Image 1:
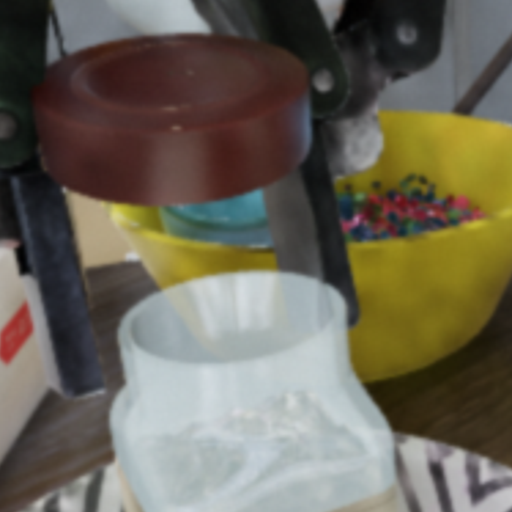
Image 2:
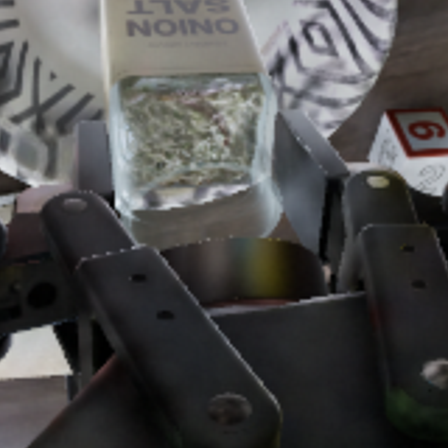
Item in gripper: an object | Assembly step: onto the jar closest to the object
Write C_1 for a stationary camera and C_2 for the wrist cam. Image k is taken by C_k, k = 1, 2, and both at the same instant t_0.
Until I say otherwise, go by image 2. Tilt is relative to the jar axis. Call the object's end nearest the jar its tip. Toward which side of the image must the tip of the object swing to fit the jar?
Left

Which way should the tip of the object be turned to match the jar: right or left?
Left

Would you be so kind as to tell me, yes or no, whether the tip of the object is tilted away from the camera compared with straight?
No

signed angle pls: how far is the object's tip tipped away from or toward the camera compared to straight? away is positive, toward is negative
-9°

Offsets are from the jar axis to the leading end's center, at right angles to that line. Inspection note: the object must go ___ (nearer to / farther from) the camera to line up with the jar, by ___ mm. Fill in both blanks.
Farther from, 10.9 mm

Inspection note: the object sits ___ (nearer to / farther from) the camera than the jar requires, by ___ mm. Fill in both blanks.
Nearer to, 10.9 mm

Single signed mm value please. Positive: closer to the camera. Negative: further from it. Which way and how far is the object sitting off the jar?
10.9
